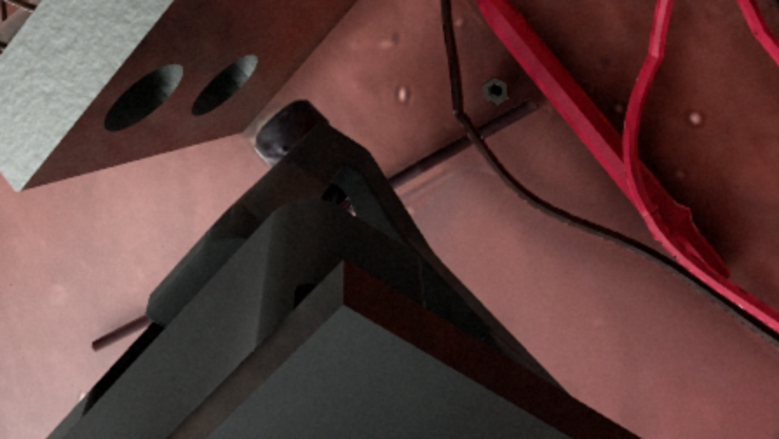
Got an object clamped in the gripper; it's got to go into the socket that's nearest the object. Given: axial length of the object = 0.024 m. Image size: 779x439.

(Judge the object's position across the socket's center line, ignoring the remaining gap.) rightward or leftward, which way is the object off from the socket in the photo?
rightward

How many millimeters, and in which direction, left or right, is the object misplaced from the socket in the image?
3.6 mm, right

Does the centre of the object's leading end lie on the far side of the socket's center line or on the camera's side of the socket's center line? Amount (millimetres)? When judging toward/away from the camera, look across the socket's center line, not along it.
9.1 mm to the far side

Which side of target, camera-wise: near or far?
Far.

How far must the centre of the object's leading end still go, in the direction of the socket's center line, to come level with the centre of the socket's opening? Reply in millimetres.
11.8 mm

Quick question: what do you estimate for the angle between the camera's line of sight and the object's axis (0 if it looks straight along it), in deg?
76

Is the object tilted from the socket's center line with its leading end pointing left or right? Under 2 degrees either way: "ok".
ok

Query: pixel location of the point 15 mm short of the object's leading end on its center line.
x=321, y=168

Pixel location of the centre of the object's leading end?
x=277, y=120

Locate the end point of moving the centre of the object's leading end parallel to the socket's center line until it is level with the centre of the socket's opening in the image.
x=244, y=84

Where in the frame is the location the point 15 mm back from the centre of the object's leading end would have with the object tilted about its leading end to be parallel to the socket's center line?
x=321, y=168

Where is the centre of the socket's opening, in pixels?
x=224, y=85
